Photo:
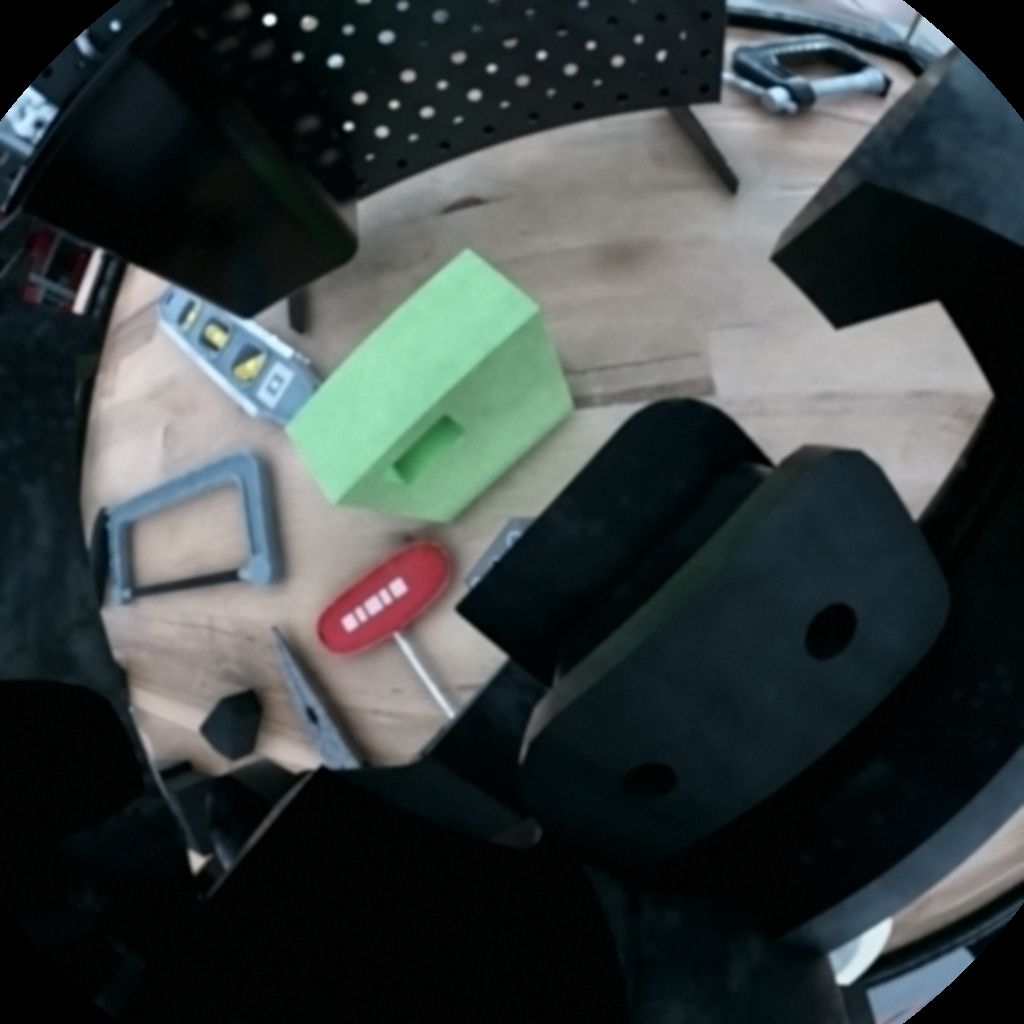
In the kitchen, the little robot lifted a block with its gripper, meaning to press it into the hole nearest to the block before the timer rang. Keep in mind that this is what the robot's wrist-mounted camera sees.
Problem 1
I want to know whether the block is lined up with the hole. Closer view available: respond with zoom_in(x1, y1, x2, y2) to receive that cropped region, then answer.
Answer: zoom_in(290, 320, 580, 610)
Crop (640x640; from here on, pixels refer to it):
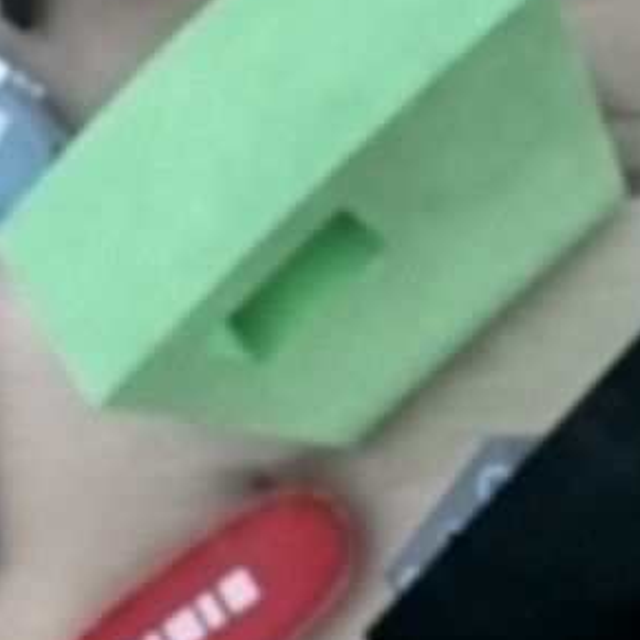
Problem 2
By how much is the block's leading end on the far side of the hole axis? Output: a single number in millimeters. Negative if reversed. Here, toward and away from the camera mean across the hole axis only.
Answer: 0
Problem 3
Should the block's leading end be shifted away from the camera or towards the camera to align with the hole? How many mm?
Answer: 0 mm
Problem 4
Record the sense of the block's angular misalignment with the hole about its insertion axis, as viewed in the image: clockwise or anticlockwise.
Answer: anticlockwise
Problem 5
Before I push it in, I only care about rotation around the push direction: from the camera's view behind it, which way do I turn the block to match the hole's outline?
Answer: Clockwise
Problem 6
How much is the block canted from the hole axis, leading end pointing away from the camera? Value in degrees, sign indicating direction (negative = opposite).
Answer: 12
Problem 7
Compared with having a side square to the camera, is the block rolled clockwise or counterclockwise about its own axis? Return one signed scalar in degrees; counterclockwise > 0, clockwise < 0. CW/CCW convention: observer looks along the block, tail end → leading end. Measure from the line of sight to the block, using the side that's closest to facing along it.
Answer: 31
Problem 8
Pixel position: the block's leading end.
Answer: [472, 501]
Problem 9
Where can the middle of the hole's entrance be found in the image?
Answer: [298, 292]
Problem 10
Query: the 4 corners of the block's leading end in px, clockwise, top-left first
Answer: [487, 430], [566, 427], [460, 559], [376, 576]
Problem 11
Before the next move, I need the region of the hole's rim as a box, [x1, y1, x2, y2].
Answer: [196, 205, 391, 366]
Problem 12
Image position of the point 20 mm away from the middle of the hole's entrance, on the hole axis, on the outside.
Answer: [387, 403]
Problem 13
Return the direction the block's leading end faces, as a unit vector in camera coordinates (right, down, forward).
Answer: [-0.60, -0.69, 0.41]
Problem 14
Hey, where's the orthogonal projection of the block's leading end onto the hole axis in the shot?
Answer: [470, 504]
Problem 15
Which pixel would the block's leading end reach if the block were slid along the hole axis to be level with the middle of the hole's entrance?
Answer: [299, 289]
